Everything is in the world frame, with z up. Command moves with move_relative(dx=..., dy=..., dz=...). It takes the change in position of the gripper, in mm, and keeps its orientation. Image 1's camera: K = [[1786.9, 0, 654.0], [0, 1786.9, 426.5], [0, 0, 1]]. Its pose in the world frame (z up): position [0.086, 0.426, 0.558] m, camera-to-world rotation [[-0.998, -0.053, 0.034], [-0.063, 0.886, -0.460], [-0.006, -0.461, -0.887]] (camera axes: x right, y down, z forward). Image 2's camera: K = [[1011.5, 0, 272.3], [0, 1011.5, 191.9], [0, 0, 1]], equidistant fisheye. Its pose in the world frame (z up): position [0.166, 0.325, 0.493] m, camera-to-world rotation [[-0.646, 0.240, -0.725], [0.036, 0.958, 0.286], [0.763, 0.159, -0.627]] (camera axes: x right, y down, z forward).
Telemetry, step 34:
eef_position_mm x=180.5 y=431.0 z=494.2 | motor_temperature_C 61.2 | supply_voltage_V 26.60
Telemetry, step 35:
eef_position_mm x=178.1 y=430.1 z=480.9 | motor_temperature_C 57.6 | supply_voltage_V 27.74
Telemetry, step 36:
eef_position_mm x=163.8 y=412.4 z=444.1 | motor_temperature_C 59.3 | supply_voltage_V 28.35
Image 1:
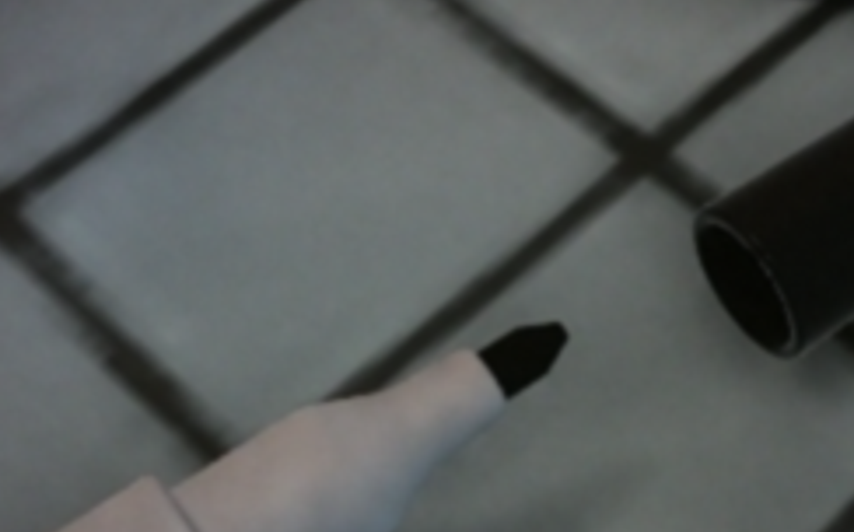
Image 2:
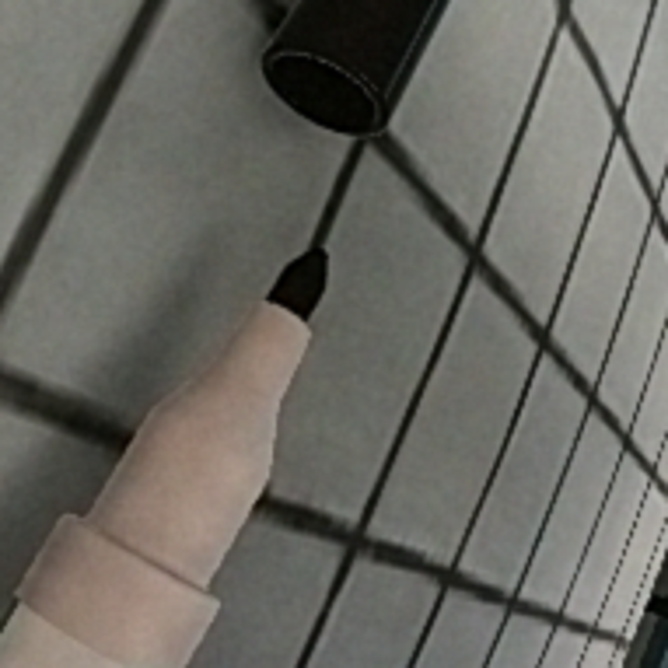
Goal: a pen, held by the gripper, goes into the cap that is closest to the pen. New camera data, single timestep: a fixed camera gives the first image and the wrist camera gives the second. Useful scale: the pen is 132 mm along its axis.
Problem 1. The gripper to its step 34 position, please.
move_relative(dx=16.7, dy=18.6, dz=50.1)
